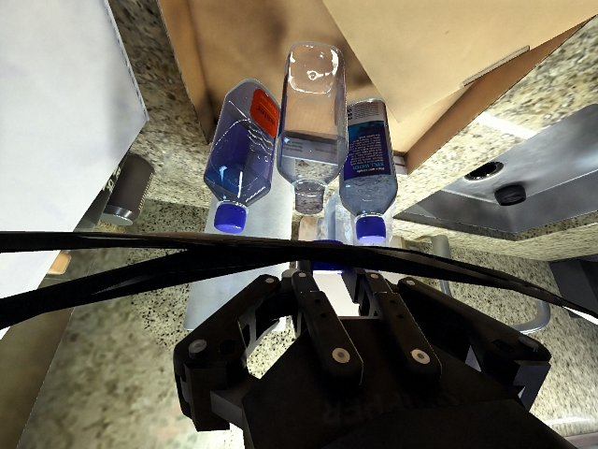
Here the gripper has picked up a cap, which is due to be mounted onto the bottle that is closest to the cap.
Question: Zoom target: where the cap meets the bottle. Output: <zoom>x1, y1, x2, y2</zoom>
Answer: <zoom>260, 190, 390, 320</zoom>
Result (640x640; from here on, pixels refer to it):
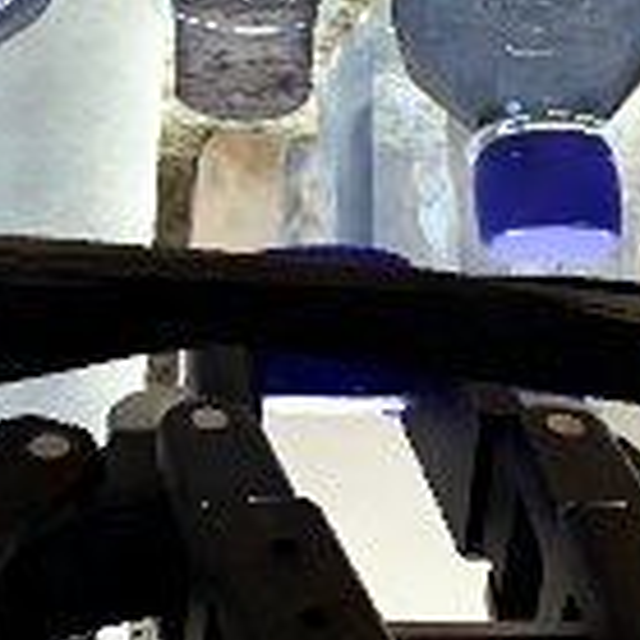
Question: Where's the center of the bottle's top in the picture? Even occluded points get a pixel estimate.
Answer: (242, 93)
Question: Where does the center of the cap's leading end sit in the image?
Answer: (320, 264)
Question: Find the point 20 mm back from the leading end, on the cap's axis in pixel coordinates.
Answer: (322, 393)
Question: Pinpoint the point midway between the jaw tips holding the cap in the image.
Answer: (315, 351)
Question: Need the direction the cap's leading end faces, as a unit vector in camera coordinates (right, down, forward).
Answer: [0.02, -0.96, 0.29]
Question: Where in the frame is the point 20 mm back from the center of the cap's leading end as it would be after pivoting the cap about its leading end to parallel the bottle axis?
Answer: (320, 391)
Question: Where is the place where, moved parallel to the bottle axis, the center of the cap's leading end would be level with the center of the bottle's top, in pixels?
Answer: (320, 98)
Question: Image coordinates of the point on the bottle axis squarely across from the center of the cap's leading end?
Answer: (237, 260)
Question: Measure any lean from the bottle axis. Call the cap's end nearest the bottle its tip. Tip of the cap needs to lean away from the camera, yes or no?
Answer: Yes
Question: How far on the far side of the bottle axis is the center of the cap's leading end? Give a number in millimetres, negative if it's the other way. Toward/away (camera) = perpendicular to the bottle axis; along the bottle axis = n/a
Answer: 1
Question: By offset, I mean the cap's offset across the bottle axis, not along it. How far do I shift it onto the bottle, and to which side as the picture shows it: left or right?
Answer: 13 mm to the left
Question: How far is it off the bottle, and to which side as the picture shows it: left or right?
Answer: 13 mm to the right
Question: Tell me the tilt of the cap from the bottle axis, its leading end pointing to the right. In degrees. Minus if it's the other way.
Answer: -1
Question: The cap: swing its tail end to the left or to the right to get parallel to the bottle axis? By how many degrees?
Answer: left, 1°
